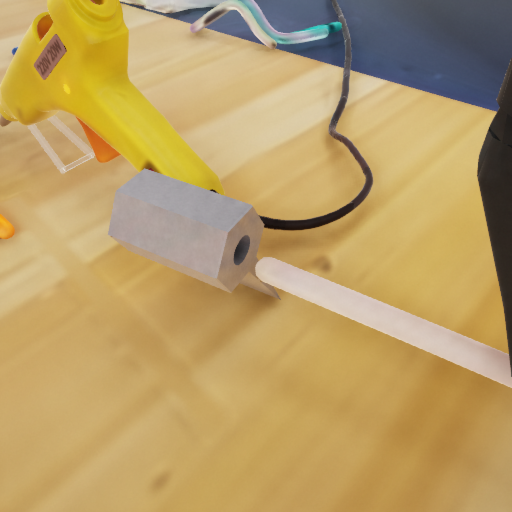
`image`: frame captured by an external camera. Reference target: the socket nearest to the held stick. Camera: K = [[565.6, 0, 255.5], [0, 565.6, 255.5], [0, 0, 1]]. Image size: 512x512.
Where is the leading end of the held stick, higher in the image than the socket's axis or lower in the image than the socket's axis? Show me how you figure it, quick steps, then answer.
Leading end at (257, 265), socket at (241, 250)
Gap along the axis ≈ 3.9 mm
Pushed straight in, it lands at (246, 260)
Its miss has a component of 8.3 px down in the image
Scale that way ≈ 3.32 px/mm
Offset = 8.3 / 3.32 = 2.5 mm
=> Lower
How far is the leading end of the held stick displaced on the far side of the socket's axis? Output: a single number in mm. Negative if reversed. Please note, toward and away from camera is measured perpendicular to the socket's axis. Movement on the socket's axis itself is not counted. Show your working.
Leading end at (257, 265), socket at (241, 250)
Gap along the axis ≈ 3.9 mm
Pushed straight in, it lands at (246, 260)
Its miss has a component of 8.2 px away from the camera
Scale that way ≈ 1.31 px/mm
Offset = 8.2 / 1.31 = 6.3 mm
=> +6.3
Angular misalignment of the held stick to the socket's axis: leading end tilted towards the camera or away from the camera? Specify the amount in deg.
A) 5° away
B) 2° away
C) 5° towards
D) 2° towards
D
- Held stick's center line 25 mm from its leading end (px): (332, 297)
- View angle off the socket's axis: 66°
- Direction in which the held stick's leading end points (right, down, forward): [-0.86, -0.36, 0.35]
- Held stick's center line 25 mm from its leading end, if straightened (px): (333, 294)
